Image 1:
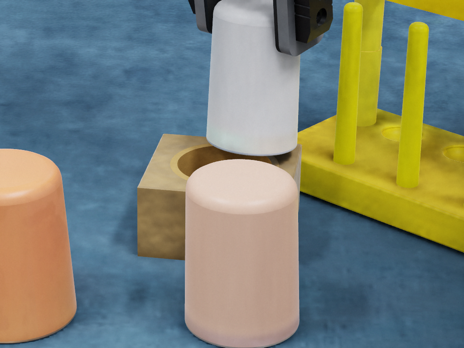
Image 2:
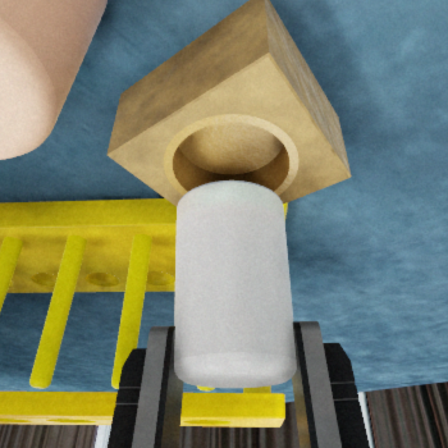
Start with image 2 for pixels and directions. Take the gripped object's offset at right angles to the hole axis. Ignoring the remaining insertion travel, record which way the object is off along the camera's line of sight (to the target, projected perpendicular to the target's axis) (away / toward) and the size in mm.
Away, 15 mm
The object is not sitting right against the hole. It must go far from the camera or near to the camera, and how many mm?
Near to the camera, by 15 mm.
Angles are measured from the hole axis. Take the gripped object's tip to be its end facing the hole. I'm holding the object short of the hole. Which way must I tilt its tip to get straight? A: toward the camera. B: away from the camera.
B
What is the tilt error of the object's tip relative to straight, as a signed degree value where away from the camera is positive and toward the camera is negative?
-5°
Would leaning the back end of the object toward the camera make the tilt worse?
No
